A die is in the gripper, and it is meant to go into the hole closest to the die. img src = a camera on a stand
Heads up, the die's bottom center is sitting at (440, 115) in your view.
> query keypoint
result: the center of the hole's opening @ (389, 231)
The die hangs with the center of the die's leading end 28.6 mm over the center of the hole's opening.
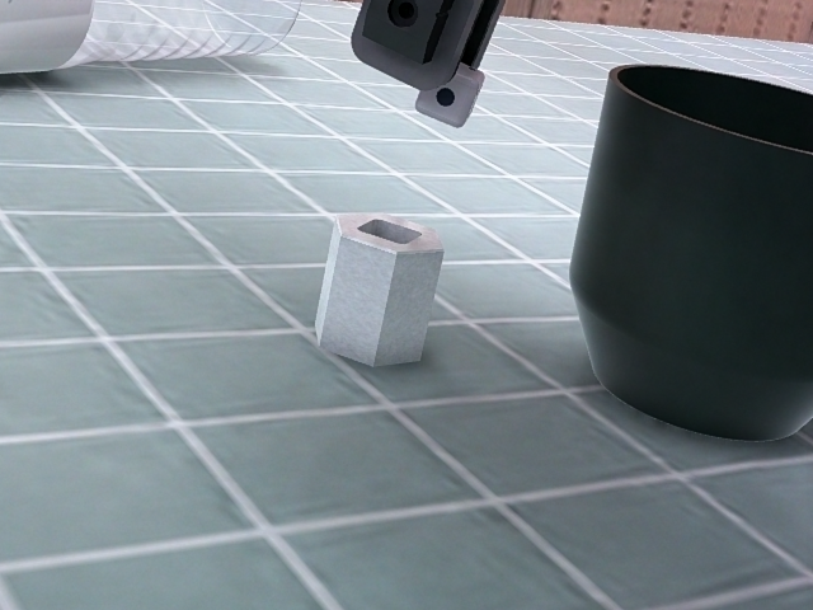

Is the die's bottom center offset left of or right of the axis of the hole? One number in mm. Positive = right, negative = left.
5.7
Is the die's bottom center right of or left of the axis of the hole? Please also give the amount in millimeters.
5.7 mm right
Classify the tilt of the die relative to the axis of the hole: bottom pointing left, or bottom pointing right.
left
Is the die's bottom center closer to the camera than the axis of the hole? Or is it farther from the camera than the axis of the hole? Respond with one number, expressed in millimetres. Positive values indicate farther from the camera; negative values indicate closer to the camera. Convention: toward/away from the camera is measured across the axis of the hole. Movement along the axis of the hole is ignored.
-3.1
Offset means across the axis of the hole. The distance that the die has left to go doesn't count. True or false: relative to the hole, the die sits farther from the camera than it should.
False
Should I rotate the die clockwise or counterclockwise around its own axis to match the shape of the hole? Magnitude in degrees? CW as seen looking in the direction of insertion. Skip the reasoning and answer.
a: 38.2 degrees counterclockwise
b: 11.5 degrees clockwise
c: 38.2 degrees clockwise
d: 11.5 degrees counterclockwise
b
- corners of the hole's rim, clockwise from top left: (354, 229), (375, 217), (424, 233), (404, 245)
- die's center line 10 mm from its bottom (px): (457, 72)
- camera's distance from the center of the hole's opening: 31.5 cm
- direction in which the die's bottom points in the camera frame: [-0.34, 0.85, 0.40]
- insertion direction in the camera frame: [-0.20, 0.92, 0.35]
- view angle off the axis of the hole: 72.3 degrees
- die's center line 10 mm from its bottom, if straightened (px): (450, 70)
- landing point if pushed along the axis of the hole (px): (413, 240)
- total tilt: 9.5 degrees
